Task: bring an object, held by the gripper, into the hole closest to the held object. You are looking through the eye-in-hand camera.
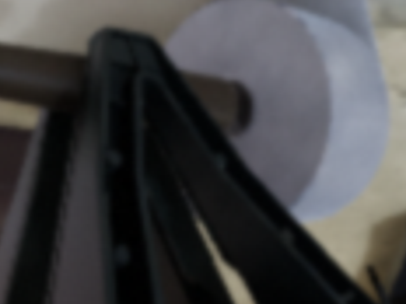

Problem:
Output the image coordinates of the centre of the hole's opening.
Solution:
(228, 108)
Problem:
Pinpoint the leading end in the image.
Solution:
(218, 106)
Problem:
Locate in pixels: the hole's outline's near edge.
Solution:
(252, 111)
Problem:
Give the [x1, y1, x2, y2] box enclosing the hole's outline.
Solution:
[205, 79, 252, 138]
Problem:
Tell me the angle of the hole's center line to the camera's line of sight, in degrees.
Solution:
37
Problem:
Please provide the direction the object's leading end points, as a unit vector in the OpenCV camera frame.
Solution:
[0.74, 0.17, 0.65]
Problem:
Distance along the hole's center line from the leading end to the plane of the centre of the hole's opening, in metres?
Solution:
0.011 m
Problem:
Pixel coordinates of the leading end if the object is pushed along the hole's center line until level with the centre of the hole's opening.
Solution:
(245, 109)
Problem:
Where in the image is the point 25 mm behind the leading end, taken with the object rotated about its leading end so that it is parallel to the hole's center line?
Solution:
(145, 98)
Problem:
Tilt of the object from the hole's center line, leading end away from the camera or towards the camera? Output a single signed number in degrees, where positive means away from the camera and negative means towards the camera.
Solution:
-7
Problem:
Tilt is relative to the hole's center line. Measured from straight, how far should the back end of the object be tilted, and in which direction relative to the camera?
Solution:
7°, toward the camera
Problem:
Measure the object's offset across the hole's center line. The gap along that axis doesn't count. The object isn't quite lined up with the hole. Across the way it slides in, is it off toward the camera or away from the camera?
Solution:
toward
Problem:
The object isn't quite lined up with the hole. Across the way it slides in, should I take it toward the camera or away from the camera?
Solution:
away
